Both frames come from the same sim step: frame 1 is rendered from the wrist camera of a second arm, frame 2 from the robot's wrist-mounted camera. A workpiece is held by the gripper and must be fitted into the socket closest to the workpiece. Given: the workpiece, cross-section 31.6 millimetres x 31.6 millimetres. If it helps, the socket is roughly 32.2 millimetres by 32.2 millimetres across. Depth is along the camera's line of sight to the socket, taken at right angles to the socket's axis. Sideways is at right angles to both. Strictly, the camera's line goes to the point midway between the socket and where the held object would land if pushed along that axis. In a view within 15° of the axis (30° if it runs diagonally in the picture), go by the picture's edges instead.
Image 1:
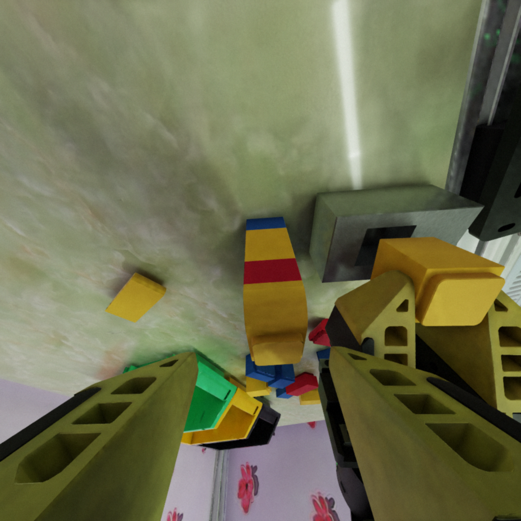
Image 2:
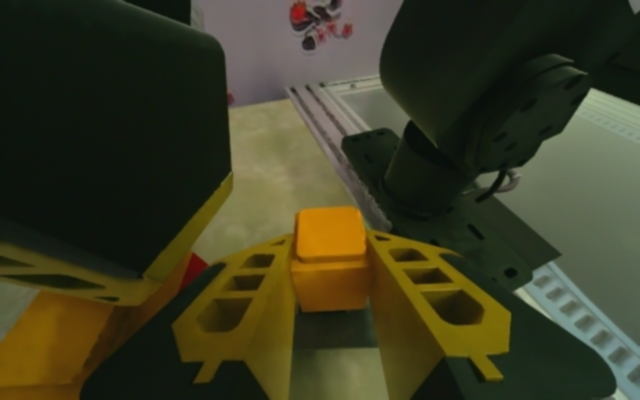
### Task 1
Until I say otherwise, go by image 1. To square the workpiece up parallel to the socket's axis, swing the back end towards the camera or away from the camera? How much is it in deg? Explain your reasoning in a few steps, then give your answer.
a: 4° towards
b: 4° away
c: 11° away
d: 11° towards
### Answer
If it were straight, the workpiece would be seen about 53° from end-on
It's seen about 42° from end-on
Its back end leans 53 - 42 = 11° towards the camera, so its leading end points away from the camera
=> c

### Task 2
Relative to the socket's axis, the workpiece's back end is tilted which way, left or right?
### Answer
Right

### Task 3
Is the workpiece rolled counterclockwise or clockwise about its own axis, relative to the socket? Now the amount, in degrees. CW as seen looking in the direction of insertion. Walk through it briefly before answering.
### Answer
Across its leading end, its midline runs from [393, 281] to [406, 237]
Matched to the socket, that would run from [393, 281] to [406, 237]
So it's rolled about 0°
=> 0°

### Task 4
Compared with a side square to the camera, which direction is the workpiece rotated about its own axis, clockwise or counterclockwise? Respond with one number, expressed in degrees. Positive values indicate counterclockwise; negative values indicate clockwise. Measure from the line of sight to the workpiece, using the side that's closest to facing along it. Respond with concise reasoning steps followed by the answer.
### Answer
Across its leading end, its midline runs from [393, 281] to [406, 237]
Square to the camera, that would run from [380, 278] to [420, 241]
So it's rolled about 36° counterclockwise
=> 36

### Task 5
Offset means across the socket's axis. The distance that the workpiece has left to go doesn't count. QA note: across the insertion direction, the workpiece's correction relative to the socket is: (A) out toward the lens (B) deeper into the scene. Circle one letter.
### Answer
A

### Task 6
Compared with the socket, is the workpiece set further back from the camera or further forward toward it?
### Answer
Further back
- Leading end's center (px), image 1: [399, 260]
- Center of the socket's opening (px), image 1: [383, 247]
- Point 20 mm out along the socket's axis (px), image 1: [401, 265]
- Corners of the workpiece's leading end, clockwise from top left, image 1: [379, 238], [433, 236], [417, 280], [369, 281]
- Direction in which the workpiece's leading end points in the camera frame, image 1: [0.05, -0.44, 0.90]
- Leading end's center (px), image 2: [331, 280]
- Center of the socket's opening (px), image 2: [322, 283]
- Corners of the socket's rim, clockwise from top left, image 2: [297, 258], [346, 257], [352, 312], [295, 314]
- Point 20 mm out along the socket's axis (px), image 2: [324, 273]
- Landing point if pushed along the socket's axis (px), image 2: [329, 286]
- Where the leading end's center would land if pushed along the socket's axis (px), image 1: [387, 248]

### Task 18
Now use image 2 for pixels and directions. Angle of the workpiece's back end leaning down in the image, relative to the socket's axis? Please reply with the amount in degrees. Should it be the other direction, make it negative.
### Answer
-13
